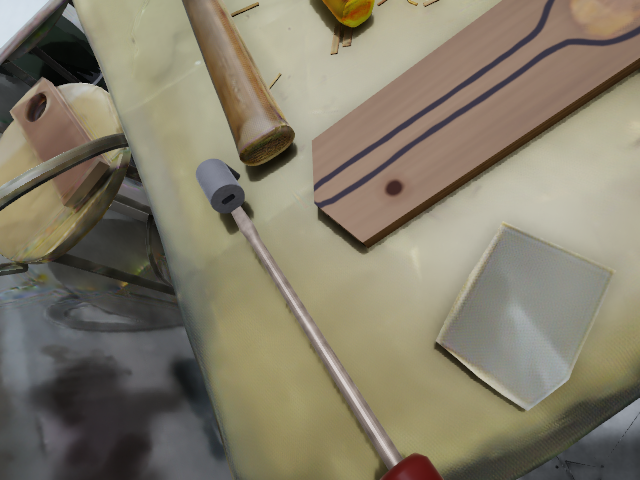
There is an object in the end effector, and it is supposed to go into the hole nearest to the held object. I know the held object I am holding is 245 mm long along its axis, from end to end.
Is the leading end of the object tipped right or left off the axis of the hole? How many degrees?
0 degrees
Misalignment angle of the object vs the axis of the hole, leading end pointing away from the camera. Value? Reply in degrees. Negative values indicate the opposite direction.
1
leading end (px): (236, 209)
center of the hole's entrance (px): (228, 199)
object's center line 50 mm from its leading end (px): (271, 265)
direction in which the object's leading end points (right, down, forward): [-0.50, -0.61, 0.62]
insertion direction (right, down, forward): [-0.50, -0.62, 0.61]
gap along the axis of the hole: 9.4 mm
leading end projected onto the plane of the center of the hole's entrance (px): (230, 201)
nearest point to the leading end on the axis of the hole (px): (233, 208)
